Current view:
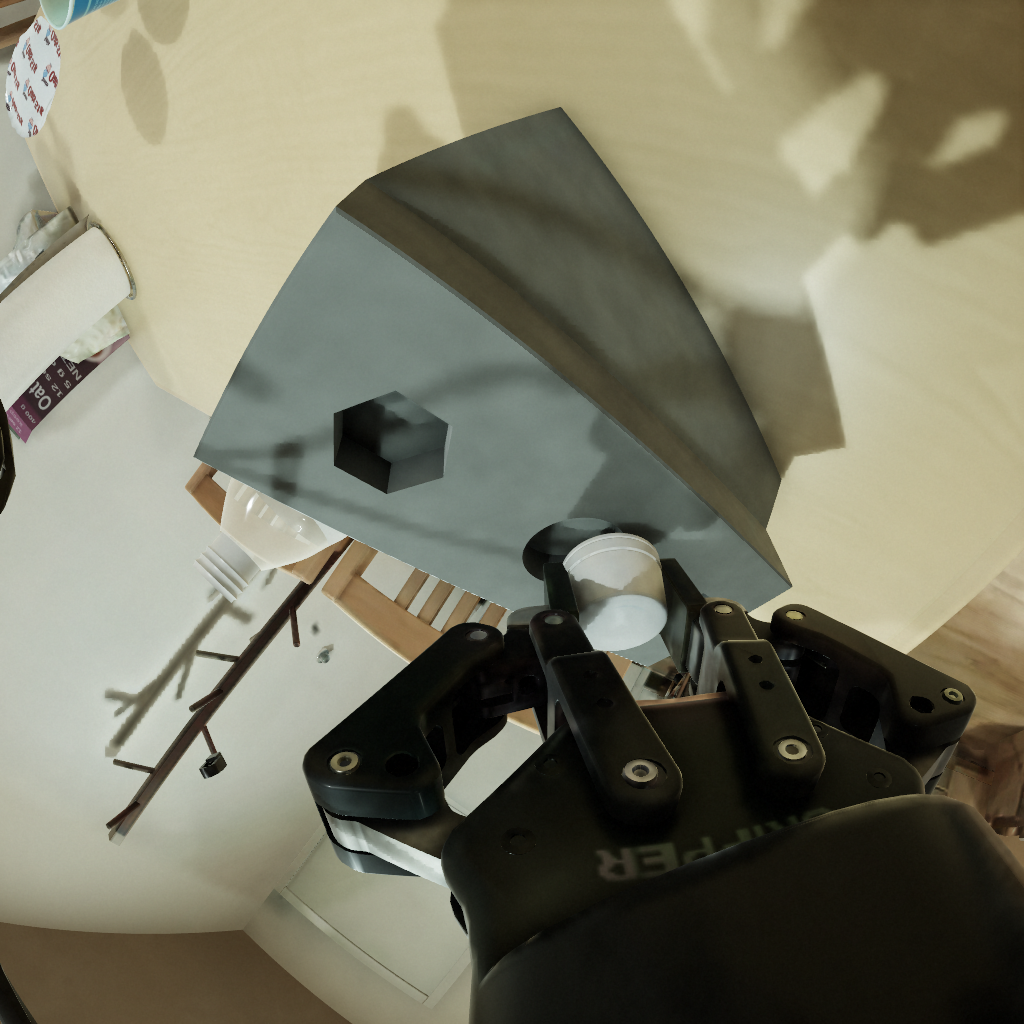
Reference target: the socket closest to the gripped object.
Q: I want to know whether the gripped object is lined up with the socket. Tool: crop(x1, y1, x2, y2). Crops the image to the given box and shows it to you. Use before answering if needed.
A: crop(460, 460, 730, 730)
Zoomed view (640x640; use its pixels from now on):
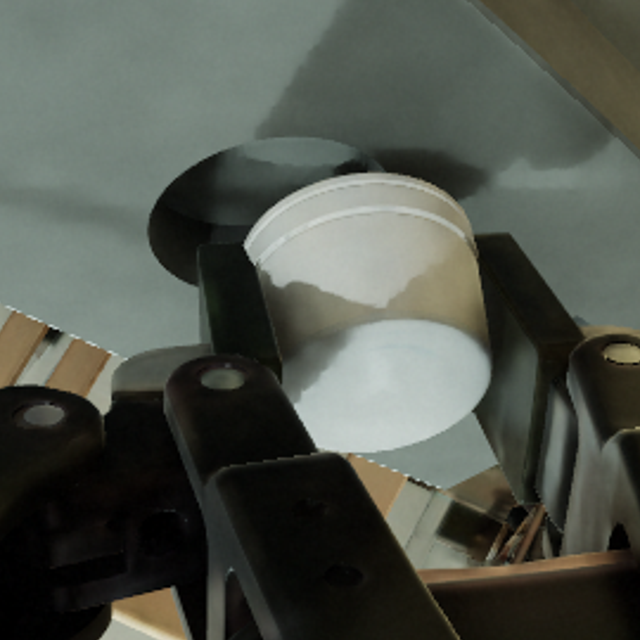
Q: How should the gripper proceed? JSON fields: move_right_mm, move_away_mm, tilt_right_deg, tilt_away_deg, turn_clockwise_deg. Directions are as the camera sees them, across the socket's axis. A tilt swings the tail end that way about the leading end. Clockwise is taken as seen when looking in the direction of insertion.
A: {"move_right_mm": -10.6, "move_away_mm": 1.0, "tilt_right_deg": 2, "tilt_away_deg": 6, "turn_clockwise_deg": 0}
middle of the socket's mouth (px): [272, 222]
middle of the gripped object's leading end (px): [356, 256]
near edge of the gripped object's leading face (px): [341, 173]
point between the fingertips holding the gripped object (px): [352, 303]
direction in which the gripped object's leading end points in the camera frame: [-0.01, -0.66, 0.75]
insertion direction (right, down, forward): [-0.07, -0.72, 0.68]
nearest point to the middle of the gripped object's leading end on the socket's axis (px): [283, 277]
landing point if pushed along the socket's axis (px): [343, 201]
